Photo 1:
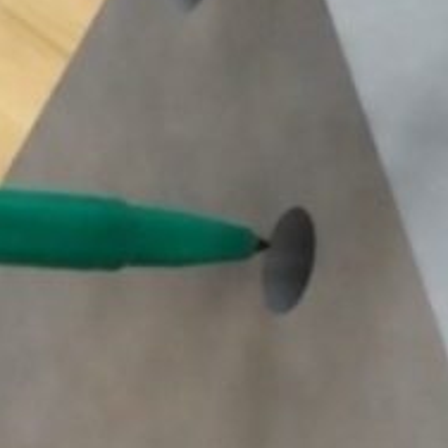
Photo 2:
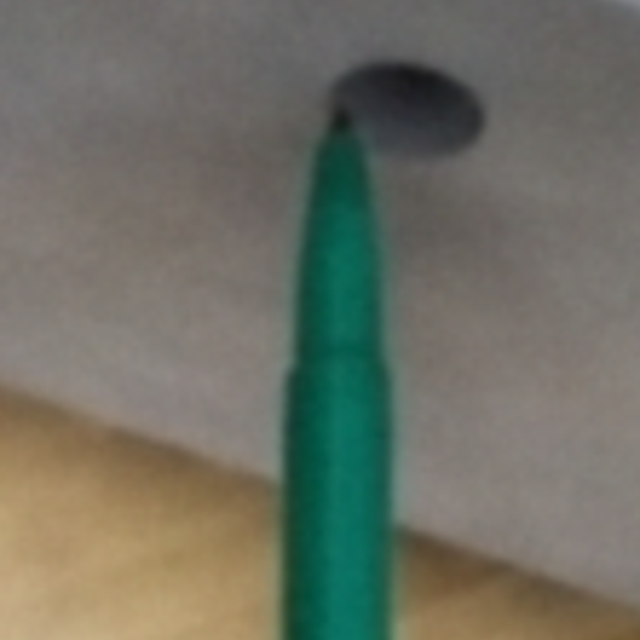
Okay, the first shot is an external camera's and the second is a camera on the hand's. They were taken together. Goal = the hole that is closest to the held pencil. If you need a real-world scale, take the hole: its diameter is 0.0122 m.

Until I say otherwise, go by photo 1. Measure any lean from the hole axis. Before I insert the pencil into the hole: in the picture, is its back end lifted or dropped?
Dropped
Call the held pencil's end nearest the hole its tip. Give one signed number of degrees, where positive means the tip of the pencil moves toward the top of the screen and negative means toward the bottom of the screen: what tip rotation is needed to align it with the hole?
-6
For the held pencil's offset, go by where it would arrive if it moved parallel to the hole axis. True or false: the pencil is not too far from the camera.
False
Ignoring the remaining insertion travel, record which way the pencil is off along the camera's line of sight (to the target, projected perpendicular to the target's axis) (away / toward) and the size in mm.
Away, 4.8 mm
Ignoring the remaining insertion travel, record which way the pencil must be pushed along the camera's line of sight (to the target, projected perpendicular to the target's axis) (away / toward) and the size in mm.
Toward, 4.8 mm
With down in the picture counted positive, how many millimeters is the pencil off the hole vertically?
-1.3 mm
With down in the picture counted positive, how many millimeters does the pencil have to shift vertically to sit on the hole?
1.3 mm
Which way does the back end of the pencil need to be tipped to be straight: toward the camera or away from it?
The back end needs to be tipped away from the camera.
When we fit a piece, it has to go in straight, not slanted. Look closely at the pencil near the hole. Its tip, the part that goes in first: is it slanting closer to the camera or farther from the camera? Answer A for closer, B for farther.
B
